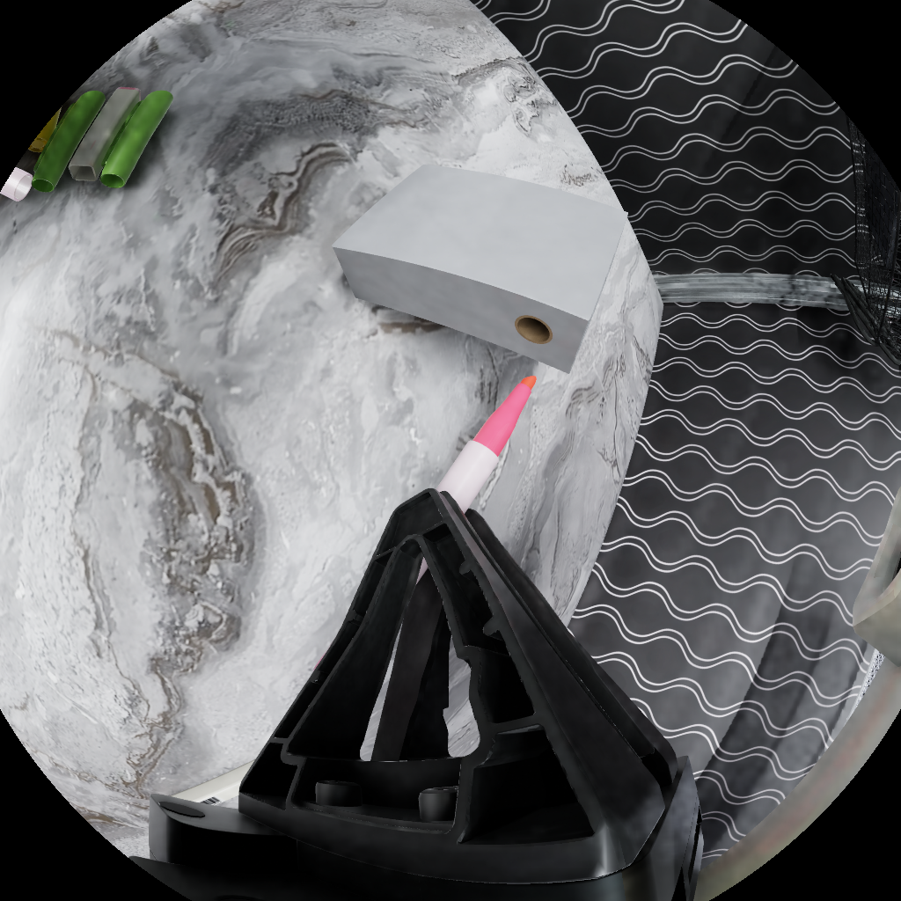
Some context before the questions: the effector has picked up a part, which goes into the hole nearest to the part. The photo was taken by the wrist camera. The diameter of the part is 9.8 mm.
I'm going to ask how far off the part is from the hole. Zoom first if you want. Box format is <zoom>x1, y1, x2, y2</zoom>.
<zoom>430, 270, 650, 490</zoom>
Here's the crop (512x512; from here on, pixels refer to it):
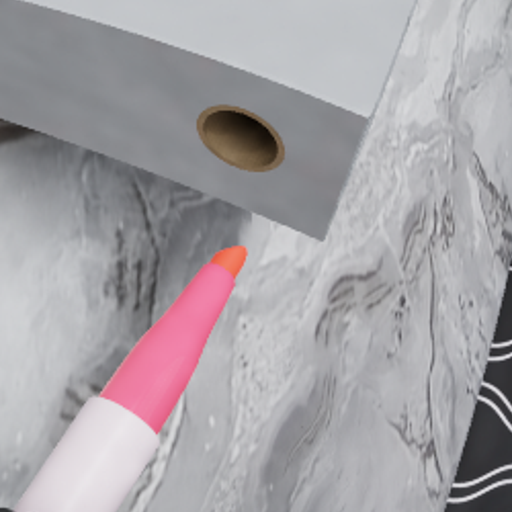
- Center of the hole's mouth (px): (240, 139)
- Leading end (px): (236, 246)
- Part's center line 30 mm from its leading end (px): (110, 440)
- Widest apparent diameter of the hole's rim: 81 px
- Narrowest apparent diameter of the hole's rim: 48 px
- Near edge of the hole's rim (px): (250, 116)
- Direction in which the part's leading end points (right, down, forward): [0.55, -0.80, 0.22]
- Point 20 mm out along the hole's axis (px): (179, 257)
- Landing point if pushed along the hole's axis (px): (272, 172)
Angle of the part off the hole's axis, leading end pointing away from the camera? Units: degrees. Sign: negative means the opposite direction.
-1
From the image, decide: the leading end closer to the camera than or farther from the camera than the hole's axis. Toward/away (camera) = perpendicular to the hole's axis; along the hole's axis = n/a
Farther
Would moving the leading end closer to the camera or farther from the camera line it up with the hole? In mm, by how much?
Closer, 3.2 mm
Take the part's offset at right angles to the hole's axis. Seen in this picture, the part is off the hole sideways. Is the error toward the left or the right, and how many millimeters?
Toward the right, 5.7 mm
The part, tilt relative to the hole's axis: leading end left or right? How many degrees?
Right, 6 degrees
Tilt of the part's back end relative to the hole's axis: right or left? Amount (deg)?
Left, 6 degrees
